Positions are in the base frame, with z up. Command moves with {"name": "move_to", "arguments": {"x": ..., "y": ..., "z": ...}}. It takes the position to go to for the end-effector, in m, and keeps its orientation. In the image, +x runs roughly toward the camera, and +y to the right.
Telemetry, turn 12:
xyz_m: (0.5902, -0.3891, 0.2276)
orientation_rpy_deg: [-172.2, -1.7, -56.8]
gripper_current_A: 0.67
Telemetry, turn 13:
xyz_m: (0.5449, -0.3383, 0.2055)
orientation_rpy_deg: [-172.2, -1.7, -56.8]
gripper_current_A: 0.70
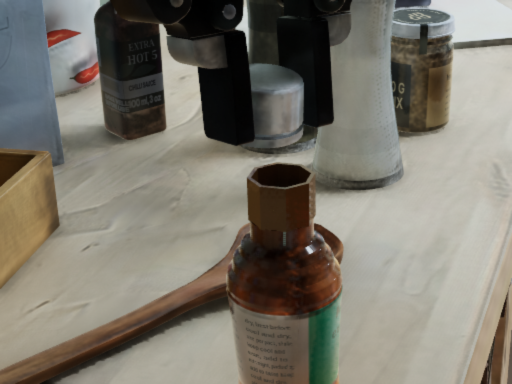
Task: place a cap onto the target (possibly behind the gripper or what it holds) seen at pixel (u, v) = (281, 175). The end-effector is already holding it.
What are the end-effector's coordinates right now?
(0.5449, -0.3383, 0.2055)
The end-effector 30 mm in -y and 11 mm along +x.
{"name": "move_to", "arguments": {"x": 0.5559, "y": -0.3683, "z": 0.2055}}
